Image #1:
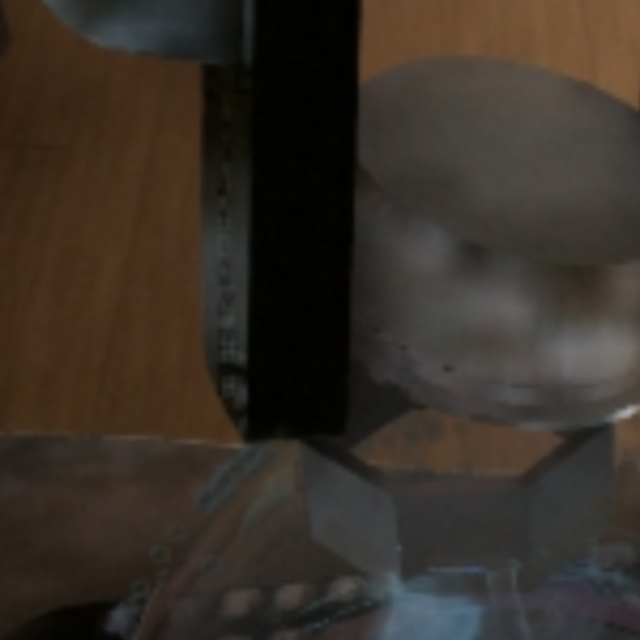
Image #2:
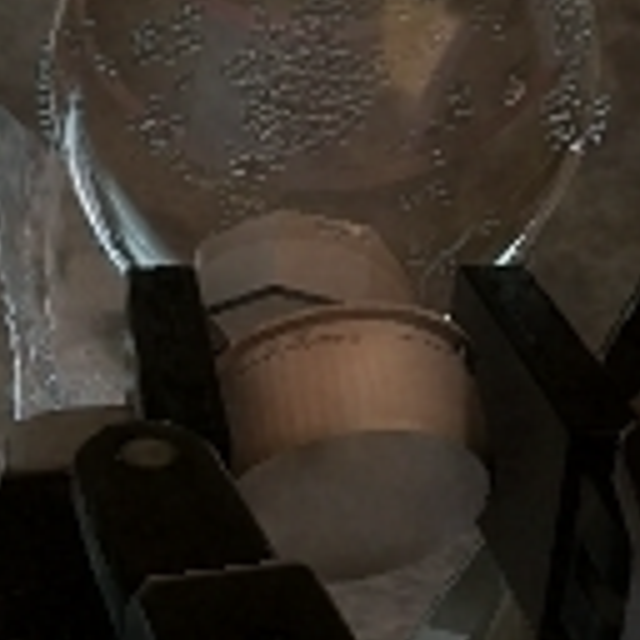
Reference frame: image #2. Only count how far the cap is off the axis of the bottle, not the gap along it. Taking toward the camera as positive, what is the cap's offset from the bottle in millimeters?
3 mm

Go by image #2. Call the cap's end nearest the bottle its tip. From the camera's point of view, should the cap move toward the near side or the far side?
Toward the far side.

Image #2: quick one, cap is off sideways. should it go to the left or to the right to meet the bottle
to the left

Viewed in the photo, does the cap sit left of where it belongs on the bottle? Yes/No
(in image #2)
No

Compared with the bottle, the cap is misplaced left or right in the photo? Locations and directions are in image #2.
Right

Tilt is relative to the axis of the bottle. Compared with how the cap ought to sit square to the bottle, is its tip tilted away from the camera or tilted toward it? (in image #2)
Toward it

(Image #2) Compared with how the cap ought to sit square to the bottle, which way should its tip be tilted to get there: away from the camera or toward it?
Away from the camera

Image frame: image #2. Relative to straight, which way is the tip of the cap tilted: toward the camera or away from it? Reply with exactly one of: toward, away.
toward

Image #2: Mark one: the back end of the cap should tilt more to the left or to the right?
left

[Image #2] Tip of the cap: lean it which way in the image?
Right

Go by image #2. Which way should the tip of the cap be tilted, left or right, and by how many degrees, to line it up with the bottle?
Right, 14.1 degrees
